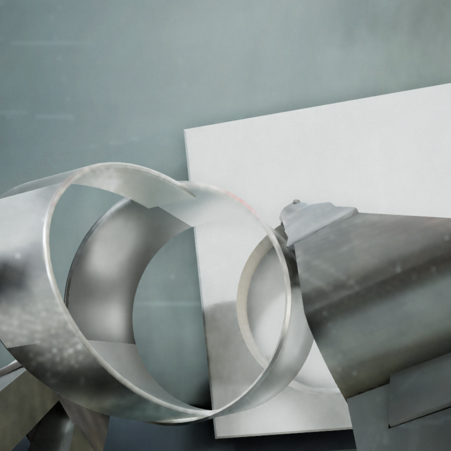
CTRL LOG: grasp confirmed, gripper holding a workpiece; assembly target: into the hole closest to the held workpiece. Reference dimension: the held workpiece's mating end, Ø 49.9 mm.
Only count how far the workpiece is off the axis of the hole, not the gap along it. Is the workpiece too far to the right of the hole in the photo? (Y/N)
N
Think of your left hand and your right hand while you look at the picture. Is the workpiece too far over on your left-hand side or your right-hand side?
It's too far over on the left-hand side.
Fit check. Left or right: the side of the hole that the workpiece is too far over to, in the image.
Left
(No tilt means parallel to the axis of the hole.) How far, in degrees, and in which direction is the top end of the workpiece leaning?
8.2° to the left
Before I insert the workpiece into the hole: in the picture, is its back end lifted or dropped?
Lifted
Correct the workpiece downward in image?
No
